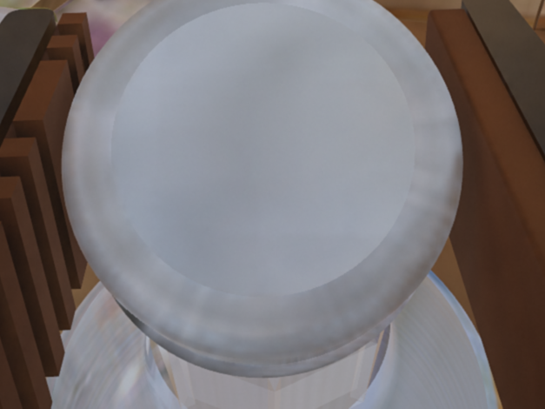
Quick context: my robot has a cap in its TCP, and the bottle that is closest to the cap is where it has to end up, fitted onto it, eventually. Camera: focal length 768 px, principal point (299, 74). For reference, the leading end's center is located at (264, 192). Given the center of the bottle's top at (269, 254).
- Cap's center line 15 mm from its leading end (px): (264, 147)
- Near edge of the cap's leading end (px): (266, 377)
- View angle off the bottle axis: 30 degrees
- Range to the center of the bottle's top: 7.2 cm
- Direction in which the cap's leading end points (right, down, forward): [-0.04, 0.35, 0.93]
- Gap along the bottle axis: 5.9 mm
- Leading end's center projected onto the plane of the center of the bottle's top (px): (265, 228)
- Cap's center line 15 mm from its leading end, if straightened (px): (263, 77)
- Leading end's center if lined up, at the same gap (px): (269, 219)
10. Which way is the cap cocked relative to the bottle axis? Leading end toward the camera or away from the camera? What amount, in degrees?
Away, 22 degrees
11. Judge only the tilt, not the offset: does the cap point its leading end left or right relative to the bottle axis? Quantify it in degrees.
0 degrees
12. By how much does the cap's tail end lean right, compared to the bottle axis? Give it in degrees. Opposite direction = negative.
0
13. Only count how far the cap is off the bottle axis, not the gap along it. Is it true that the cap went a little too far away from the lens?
Yes
